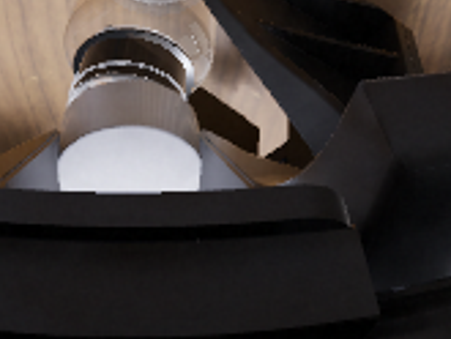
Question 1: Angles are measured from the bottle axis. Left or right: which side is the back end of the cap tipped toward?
Right
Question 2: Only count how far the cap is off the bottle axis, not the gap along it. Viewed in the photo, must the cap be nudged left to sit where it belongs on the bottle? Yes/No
Yes
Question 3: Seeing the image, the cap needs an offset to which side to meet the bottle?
The left
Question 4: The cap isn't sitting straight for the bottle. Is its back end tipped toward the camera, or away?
Toward
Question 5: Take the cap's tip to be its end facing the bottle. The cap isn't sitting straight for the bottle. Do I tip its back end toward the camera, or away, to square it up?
Away
